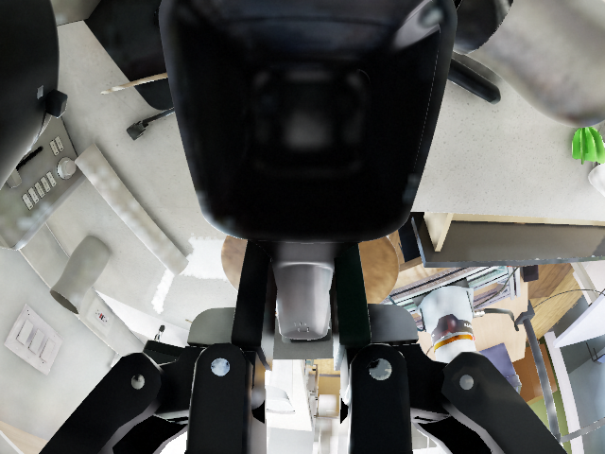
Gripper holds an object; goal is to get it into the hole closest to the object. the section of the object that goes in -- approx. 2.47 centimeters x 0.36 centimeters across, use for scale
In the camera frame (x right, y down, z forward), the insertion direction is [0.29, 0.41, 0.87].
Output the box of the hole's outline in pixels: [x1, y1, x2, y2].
[281, 326, 331, 343]
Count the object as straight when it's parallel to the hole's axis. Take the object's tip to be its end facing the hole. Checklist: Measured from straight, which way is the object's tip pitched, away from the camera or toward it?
The tip is pitched 15° away from the camera.
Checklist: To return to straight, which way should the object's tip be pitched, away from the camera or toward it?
The tip should be pitched 15° toward the camera.
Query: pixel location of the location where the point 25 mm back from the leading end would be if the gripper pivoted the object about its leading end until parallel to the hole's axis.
x=287, y=334
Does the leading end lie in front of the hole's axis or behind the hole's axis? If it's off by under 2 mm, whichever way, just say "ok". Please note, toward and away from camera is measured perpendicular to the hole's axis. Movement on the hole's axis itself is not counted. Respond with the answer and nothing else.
ok
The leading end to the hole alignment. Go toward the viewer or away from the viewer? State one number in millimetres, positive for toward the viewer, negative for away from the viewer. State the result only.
-0.8
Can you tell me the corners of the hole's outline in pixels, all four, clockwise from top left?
x=281, y=328, x=330, y=326, x=331, y=341, x=281, y=343
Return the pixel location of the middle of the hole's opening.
x=305, y=335
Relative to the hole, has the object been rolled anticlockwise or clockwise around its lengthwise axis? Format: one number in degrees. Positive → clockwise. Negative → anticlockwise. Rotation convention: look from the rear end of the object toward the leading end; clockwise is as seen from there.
1
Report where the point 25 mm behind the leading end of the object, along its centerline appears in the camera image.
x=303, y=324
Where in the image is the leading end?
x=303, y=336
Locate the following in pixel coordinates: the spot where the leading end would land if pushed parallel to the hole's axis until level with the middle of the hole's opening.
x=306, y=337
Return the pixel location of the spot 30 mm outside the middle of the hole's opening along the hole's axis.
x=288, y=331
